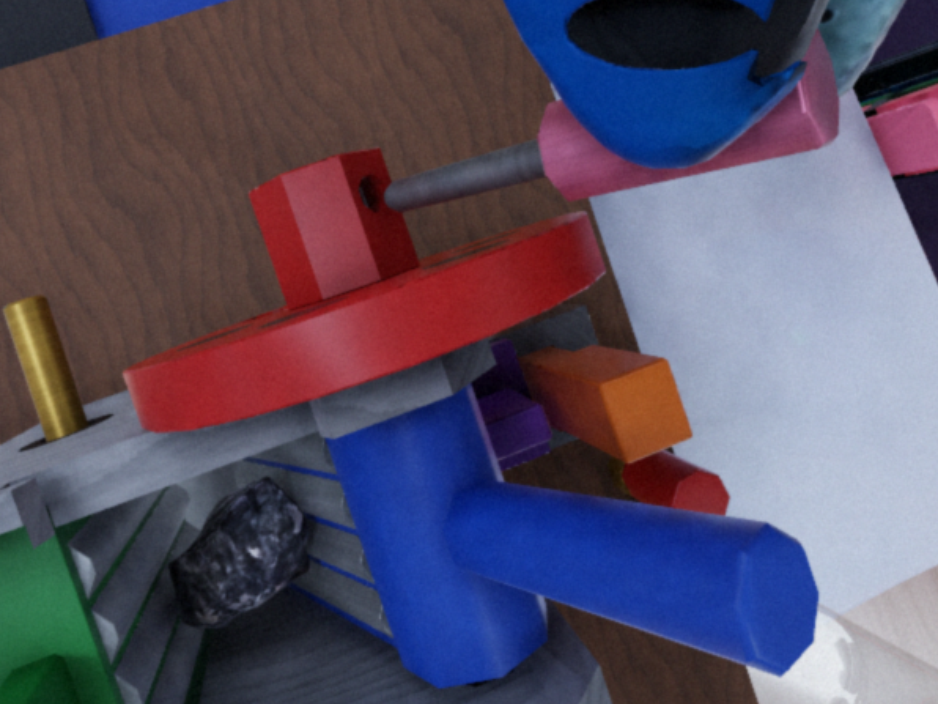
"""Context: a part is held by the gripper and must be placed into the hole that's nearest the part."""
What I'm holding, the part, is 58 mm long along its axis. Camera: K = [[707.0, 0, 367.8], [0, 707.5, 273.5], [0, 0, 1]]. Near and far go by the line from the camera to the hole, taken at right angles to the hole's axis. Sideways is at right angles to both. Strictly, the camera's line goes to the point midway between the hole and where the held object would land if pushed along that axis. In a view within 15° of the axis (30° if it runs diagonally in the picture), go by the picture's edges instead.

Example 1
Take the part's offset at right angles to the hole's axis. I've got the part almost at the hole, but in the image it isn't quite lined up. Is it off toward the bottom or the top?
bottom
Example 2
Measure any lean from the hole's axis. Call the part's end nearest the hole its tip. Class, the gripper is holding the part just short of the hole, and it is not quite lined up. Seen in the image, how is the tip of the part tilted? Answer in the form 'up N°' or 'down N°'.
up 6°
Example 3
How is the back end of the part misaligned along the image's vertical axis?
Tilted down
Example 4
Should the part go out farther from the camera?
No
